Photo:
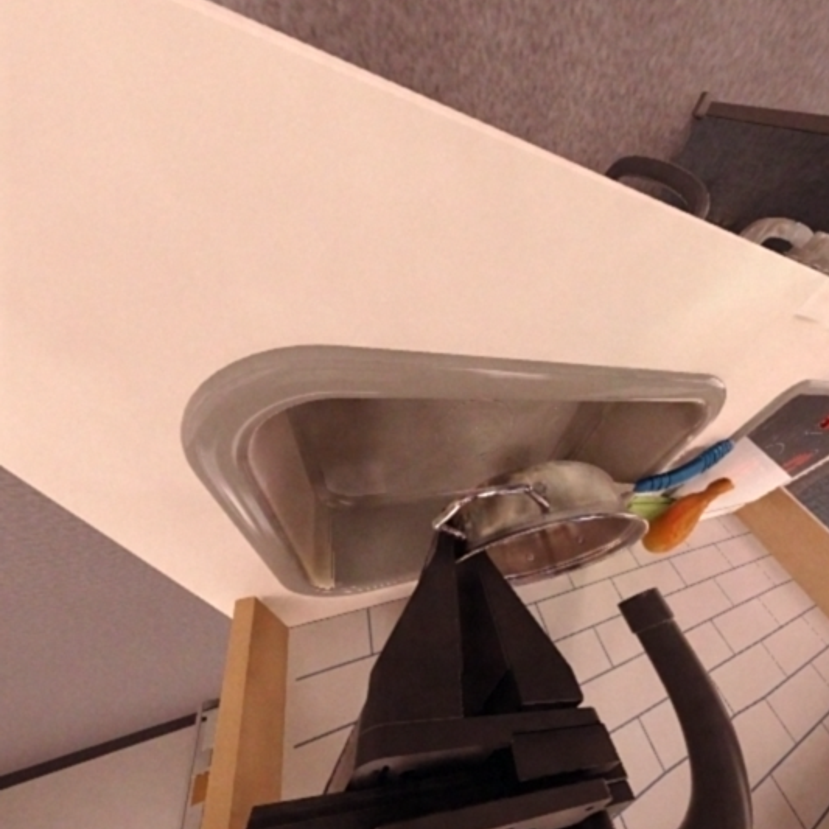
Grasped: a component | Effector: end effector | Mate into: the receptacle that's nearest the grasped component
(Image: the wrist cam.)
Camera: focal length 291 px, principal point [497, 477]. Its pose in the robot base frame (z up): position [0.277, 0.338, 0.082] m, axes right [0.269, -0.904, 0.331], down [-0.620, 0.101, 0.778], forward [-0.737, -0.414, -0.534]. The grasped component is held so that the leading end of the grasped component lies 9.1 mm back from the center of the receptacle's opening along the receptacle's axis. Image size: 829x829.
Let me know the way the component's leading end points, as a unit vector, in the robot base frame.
[0.09, -0.10, -0.99]
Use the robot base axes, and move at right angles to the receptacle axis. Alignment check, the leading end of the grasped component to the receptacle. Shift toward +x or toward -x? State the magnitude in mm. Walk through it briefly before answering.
Move to the right ≈ -10.4 mm, along [0.51, -0.86, 0.00]
Move further from the camera ≈ 15.0 mm, along [-0.86, -0.51, 0.00]
x: -10.4 × 0.51 + 15.0 × -0.86 = -18.2 mm
Answer: -x, 18.2 mm
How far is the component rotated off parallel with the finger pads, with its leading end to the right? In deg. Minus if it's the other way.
-11
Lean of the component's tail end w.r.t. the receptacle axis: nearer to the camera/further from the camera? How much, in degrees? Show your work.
If it were straight, the component would be seen about 65° from end-on
It's seen about 67° from end-on
Its tail end leans 67 - 65 = 2° further from the camera, so its leading end points nearer to the camera
Answer: further, 2°
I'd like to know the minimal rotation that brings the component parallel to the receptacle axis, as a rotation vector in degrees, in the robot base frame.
[6, 5, 0]
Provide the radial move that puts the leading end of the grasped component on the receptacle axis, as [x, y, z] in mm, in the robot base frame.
[-18.2, 1.3, 0.0]
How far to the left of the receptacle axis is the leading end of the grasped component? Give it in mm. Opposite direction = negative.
-10.4
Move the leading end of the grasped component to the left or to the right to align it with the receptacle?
left
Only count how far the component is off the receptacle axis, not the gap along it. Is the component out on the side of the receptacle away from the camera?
No
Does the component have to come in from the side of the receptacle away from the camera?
No
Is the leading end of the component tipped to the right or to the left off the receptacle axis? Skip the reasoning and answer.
right
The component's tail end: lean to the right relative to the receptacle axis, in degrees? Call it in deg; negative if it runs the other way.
-8
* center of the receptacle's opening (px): [507, 509]
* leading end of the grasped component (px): [525, 504]
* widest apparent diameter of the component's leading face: 160 px
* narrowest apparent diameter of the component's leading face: 66 px
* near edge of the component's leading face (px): [511, 466]
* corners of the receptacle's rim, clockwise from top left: [187, 393], [729, 401], [586, 537], [317, 602]
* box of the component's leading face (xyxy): [448, 458, 602, 535]
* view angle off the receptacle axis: 64°
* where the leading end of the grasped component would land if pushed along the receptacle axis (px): [519, 491]
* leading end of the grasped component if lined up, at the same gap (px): [513, 522]
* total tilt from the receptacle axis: 8°
